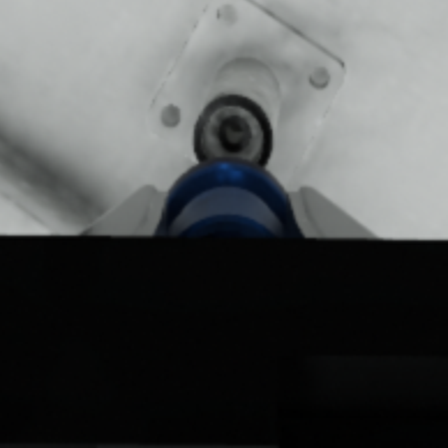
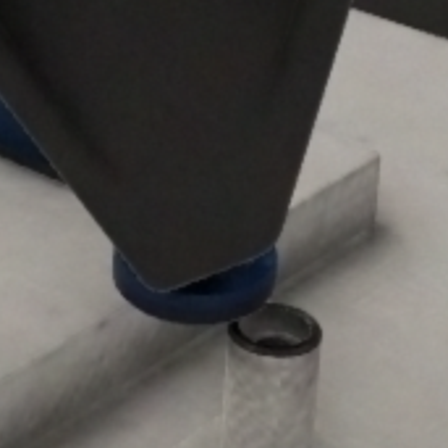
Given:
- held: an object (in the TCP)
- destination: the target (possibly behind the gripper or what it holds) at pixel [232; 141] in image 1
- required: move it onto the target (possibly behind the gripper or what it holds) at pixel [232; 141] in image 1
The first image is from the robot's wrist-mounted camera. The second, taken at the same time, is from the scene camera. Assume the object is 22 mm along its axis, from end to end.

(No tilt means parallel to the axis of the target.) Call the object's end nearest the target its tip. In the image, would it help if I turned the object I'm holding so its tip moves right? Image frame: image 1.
Yes
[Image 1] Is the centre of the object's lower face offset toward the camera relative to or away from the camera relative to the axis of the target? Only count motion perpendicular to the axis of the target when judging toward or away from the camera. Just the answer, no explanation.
Away
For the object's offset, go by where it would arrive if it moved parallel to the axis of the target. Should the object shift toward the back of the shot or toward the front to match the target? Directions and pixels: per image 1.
Toward the front
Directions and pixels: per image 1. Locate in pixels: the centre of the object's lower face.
[225, 235]
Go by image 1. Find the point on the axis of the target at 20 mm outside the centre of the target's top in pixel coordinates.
[211, 213]
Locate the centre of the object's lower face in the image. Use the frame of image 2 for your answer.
[193, 279]
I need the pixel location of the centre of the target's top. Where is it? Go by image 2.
[275, 326]
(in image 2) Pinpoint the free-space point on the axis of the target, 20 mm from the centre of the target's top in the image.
[288, 119]
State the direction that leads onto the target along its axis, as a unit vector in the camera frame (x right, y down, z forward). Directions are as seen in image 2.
[-0.03, 0.94, 0.33]
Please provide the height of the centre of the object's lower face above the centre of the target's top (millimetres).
4 mm
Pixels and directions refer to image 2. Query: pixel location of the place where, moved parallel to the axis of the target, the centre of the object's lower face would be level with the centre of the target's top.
[192, 315]
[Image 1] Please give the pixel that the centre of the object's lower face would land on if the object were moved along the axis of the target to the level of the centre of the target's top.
[229, 221]
